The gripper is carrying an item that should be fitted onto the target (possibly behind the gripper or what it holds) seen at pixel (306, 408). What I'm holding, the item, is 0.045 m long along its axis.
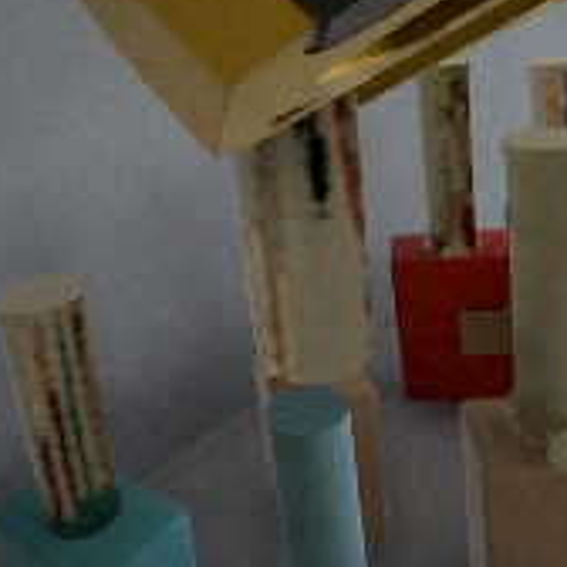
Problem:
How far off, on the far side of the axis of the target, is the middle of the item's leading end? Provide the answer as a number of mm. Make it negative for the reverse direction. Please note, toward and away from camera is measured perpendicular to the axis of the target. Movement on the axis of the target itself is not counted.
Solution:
0
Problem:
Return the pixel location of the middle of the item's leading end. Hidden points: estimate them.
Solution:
(315, 351)
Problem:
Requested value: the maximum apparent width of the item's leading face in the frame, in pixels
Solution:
115 px
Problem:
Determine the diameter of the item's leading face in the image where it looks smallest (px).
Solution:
60 px
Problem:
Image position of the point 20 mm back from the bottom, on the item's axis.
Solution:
(296, 175)
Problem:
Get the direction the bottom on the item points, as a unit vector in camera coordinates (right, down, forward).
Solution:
[0.11, 0.95, 0.28]
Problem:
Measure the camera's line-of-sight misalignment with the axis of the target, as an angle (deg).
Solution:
56 degrees
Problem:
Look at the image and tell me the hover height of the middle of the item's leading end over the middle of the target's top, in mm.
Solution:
7 mm
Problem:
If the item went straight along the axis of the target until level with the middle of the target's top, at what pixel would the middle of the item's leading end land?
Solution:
(322, 408)
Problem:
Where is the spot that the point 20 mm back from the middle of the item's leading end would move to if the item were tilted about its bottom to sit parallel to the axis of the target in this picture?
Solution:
(294, 174)
